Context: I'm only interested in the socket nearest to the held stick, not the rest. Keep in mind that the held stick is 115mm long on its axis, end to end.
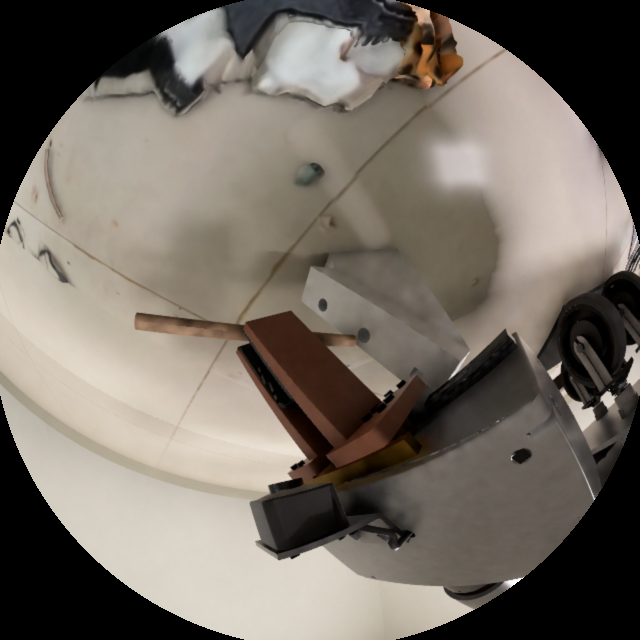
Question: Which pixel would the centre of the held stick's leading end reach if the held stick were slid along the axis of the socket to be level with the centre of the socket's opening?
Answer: (355, 339)

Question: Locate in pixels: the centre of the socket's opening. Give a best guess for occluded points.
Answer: (363, 335)

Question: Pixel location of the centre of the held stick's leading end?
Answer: (353, 340)

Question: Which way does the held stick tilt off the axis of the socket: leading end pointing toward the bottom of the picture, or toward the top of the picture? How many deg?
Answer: Down, 12°

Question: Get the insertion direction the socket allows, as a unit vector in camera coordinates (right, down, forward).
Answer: [0.74, -0.08, 0.67]

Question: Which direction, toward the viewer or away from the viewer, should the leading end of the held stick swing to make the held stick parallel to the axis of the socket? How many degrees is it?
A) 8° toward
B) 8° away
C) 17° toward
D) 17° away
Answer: B

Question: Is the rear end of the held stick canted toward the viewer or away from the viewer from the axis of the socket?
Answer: Away

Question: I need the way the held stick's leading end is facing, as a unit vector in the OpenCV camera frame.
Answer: [0.85, 0.10, 0.52]

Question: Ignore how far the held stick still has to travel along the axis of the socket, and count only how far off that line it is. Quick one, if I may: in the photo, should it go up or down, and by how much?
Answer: Up, 1.6 mm

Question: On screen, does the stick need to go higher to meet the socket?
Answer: Yes

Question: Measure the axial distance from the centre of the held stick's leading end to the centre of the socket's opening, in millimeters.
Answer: 2.8 mm

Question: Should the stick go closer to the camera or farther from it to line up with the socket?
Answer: Closer
